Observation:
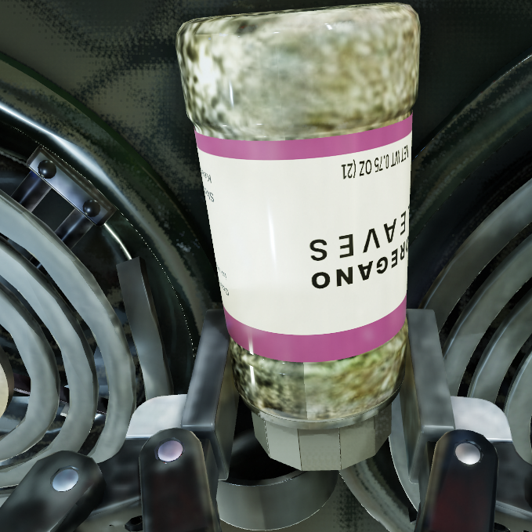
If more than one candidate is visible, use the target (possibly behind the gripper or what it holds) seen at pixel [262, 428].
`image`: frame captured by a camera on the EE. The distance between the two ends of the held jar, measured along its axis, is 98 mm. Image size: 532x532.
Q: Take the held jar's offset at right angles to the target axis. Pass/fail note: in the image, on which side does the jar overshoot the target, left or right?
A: Right

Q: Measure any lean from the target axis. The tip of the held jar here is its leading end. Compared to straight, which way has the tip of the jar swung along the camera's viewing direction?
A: Toward the camera

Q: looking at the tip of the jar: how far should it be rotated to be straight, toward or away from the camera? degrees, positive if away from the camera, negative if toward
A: +3°

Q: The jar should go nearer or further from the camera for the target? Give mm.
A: Further, 7 mm.

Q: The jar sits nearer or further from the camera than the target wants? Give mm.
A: Nearer, 7 mm.
